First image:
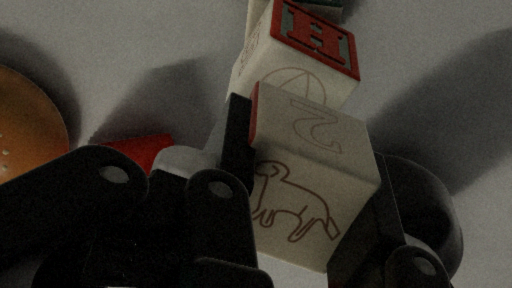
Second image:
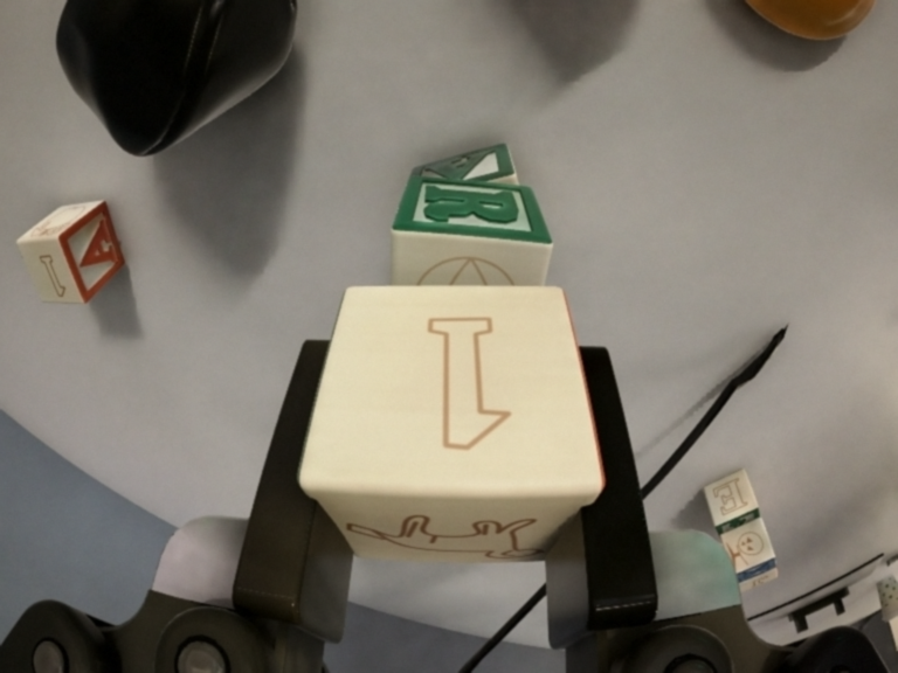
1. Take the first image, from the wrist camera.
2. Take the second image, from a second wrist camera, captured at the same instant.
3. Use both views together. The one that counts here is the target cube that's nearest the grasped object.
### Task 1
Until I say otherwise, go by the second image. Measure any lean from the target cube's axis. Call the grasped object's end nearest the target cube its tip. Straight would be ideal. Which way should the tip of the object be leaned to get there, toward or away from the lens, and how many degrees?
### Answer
Away from the lens, 8°
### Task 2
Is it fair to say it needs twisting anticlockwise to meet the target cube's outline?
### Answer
No
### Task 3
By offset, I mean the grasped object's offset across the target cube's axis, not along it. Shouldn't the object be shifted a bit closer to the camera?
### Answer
No
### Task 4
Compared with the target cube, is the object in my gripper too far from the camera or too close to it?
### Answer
It's too close to the camera.
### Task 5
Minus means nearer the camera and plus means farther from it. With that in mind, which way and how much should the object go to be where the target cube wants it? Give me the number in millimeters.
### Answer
+3.0 mm
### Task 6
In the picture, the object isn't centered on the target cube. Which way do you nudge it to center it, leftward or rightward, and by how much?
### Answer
Rightward, 1.6 mm
